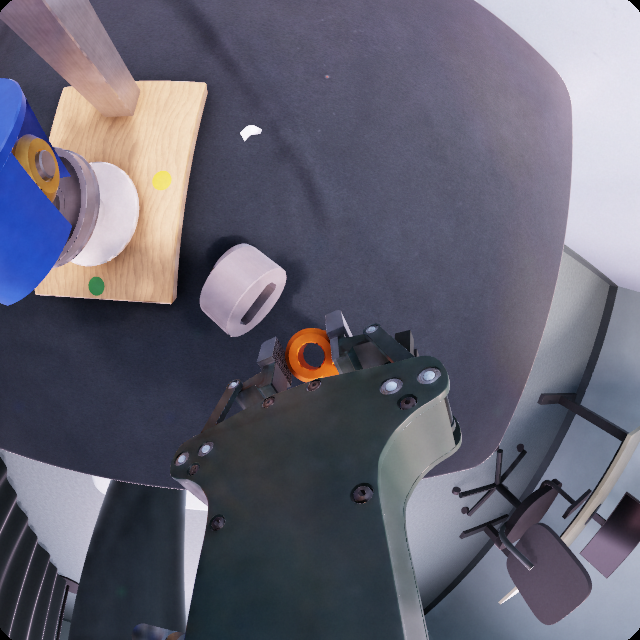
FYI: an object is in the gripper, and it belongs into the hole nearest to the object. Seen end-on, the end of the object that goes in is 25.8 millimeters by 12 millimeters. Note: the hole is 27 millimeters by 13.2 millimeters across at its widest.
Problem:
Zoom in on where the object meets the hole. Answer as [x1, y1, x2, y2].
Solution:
[210, 260, 380, 430]
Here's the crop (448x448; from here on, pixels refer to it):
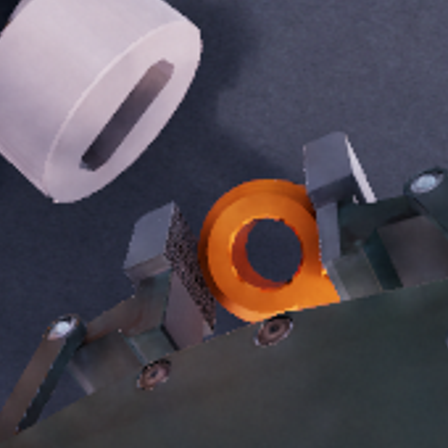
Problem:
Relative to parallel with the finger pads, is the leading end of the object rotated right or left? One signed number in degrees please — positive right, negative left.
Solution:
-30
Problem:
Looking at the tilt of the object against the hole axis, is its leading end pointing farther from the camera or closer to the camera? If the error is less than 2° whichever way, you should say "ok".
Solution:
ok
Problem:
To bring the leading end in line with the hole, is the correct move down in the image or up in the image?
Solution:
Up
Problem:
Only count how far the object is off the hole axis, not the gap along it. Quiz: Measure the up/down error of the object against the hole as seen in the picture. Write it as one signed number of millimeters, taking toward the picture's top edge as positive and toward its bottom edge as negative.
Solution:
-2.2 mm
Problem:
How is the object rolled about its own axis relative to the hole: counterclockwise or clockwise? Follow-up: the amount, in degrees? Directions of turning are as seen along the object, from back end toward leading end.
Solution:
Counterclockwise, 3°
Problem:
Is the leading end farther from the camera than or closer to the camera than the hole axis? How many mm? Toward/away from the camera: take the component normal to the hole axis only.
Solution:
Closer, 4.1 mm
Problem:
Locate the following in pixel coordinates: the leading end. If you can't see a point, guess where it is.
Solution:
(217, 207)
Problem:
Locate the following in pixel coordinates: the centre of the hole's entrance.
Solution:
(127, 116)
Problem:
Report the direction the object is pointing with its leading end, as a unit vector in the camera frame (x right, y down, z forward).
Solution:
[-0.78, -0.60, 0.16]
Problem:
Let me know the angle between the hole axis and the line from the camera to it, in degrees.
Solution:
69°
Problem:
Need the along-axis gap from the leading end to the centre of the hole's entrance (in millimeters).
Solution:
26.5 mm
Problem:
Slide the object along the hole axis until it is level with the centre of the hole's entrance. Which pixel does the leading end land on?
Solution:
(114, 120)
